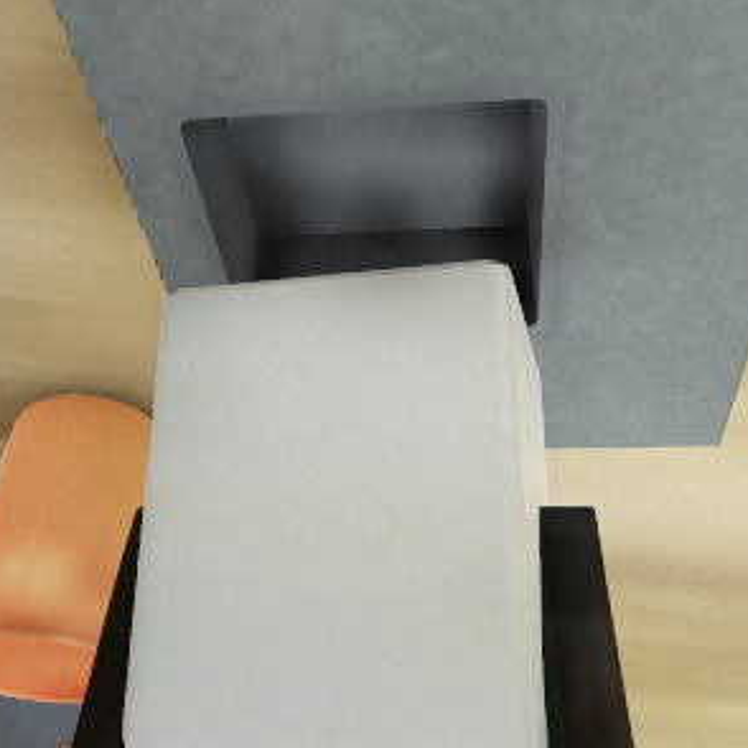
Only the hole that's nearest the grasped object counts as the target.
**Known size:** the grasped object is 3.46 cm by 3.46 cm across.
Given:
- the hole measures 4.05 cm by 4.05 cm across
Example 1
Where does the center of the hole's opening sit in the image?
(375, 234)
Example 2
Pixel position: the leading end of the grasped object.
(368, 333)
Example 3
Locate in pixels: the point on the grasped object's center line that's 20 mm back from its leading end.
(368, 516)
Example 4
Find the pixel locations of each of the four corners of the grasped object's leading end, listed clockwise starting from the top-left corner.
(159, 286), (507, 253), (540, 371), (270, 389)
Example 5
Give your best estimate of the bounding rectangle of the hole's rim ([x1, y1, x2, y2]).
[176, 97, 548, 336]
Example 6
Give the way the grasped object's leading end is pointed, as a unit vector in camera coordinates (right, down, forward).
[0.01, -0.91, 0.42]
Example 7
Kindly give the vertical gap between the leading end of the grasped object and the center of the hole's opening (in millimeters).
17
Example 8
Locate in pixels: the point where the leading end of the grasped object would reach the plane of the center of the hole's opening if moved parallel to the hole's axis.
(372, 221)
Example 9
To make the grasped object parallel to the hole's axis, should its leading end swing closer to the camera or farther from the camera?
farther
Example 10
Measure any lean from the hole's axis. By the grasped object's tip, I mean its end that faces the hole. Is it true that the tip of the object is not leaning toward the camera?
No
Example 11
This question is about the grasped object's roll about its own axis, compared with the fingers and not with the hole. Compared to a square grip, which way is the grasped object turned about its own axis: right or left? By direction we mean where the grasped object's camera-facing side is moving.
left
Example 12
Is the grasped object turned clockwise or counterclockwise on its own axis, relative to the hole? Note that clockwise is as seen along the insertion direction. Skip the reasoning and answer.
counterclockwise
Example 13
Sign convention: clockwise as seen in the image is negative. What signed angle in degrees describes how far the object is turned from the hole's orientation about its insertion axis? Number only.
8
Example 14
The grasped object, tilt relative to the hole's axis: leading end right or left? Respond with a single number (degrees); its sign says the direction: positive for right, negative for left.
-2
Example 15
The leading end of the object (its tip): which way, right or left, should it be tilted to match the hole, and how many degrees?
Right, 2°
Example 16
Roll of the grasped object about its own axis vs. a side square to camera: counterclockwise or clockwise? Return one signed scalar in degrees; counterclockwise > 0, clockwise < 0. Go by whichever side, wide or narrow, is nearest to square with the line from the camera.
+14
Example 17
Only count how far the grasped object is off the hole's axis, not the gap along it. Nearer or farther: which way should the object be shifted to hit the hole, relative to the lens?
Farther
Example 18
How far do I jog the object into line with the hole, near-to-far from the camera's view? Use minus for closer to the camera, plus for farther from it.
+2 mm
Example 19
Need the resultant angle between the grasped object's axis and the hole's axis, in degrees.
16
